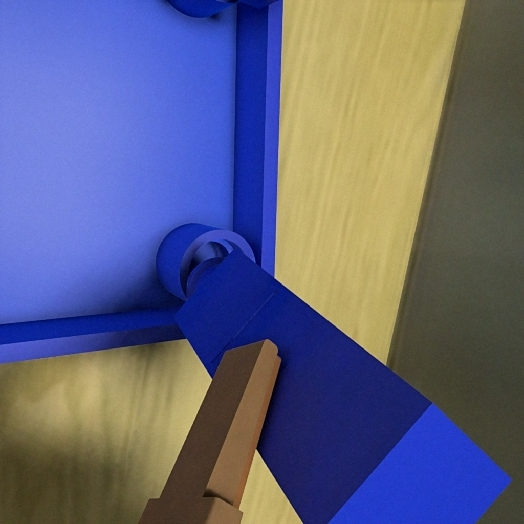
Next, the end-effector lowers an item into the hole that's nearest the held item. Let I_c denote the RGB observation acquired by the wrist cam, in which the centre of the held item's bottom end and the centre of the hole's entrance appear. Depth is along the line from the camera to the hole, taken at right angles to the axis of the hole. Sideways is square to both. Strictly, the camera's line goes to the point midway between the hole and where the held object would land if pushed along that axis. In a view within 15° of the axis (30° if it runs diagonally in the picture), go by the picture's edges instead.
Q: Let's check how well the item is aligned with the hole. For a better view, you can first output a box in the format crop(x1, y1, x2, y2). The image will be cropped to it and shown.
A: crop(120, 150, 430, 460)
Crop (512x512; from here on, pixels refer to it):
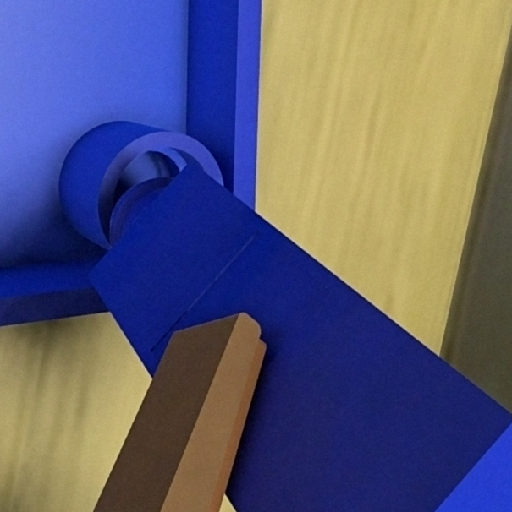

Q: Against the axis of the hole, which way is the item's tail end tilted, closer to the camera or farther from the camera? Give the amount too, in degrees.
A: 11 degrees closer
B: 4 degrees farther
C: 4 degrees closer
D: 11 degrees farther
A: C

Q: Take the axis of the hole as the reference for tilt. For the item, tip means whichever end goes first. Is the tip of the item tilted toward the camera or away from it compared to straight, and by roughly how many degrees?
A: Away from the camera, 4°

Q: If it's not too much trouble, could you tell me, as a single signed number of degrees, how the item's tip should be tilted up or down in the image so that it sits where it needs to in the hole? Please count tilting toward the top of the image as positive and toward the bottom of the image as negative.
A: -10°

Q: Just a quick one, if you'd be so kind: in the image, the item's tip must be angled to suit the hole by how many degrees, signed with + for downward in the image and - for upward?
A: +10°

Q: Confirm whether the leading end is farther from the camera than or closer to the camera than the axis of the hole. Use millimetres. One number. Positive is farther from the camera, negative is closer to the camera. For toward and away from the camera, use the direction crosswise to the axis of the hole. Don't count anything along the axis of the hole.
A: -2.2

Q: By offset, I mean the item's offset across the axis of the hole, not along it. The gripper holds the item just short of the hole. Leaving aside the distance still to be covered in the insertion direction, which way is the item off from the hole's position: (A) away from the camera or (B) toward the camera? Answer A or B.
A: B

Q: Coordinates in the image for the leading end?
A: (154, 221)

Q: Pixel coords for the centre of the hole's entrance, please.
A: (163, 200)

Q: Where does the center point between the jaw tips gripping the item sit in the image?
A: (307, 405)

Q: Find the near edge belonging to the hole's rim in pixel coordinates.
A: (117, 181)

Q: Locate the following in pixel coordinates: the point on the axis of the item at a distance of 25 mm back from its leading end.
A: (191, 261)

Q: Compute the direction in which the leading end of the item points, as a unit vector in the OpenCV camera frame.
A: [-0.37, -0.28, 0.89]

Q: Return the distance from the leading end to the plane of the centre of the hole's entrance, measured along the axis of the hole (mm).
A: 4.0

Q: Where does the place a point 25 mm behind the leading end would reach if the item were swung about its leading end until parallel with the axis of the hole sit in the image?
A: (207, 245)

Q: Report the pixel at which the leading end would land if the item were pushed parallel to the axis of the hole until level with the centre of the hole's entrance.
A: (146, 218)
